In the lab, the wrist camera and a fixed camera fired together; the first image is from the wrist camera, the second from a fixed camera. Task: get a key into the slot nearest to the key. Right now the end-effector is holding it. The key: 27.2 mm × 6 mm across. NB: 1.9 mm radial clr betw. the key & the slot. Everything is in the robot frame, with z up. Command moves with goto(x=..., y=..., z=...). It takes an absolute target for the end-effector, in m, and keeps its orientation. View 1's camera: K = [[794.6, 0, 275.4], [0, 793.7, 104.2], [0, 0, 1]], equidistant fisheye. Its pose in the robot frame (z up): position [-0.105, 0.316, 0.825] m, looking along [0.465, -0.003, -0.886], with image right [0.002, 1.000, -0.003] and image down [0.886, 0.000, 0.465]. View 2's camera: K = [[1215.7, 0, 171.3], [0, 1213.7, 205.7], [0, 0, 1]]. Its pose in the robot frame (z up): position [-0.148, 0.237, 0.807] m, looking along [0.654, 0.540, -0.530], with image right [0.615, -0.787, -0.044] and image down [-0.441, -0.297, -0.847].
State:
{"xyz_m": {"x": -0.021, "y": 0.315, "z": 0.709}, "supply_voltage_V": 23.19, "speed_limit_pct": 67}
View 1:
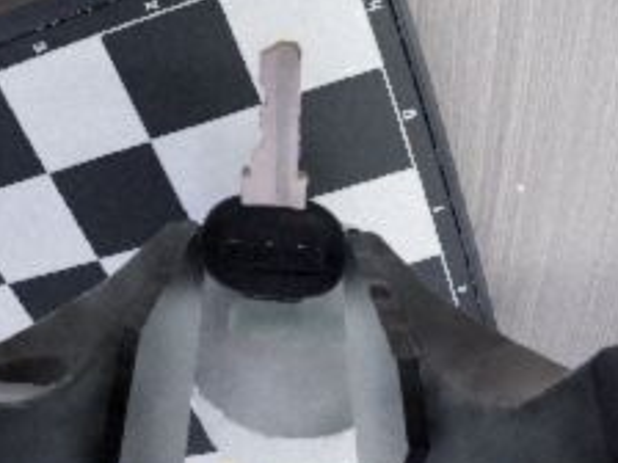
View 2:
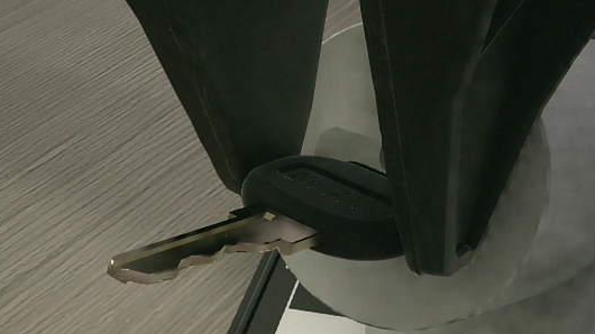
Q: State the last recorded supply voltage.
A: 23.19 V
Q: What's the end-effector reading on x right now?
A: -0.021 m
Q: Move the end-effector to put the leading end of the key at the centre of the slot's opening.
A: goto(x=-0.008, y=0.321, z=0.703)
